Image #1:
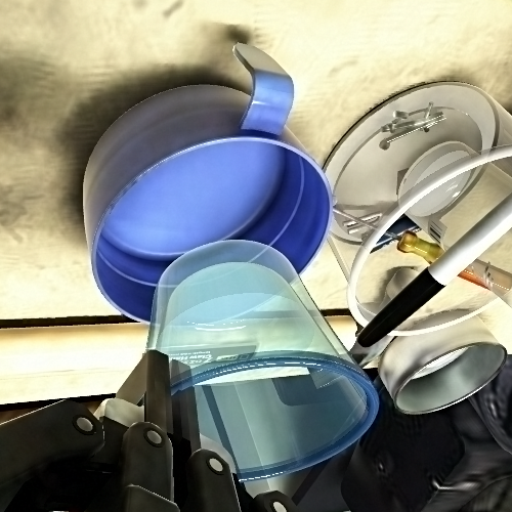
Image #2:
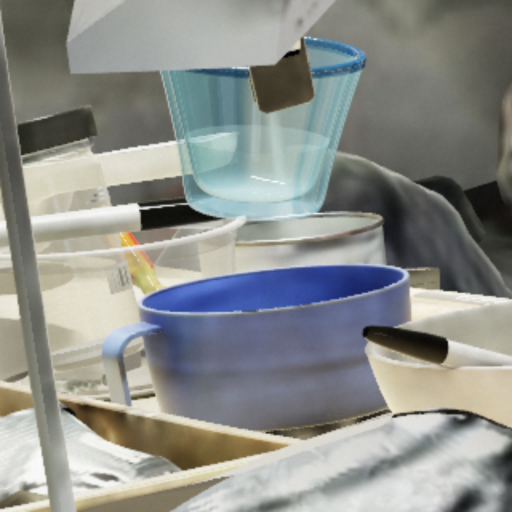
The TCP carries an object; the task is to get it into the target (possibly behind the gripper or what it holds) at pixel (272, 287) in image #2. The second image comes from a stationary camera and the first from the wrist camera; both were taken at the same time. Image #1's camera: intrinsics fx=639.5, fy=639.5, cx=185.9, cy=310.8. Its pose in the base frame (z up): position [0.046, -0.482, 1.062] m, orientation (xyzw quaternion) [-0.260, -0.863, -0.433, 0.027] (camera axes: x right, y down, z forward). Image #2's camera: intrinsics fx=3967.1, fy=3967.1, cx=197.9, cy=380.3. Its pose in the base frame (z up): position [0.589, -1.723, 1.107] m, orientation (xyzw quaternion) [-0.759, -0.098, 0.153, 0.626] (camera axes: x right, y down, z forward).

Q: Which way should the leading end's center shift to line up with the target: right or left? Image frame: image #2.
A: right

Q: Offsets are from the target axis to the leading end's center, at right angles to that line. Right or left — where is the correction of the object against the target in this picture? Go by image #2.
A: Right

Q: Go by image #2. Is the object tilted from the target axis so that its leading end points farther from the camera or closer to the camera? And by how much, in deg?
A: 5° farther

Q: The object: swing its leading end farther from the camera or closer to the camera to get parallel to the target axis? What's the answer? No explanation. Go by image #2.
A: closer

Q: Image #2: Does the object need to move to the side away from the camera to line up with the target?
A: Yes

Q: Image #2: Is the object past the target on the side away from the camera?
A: No
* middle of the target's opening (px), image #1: (216, 245)
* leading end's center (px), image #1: (224, 284)
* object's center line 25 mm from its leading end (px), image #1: (234, 338)
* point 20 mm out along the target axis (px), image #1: (230, 278)
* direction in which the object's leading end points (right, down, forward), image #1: [-0.12, -0.79, 0.61]
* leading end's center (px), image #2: (254, 208)
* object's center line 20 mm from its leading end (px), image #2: (256, 157)
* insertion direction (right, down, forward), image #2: [0.11, 0.98, 0.17]
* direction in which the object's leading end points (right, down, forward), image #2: [-0.03, 0.97, 0.25]
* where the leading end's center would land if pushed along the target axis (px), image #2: (263, 294)
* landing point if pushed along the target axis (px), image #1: (198, 226)
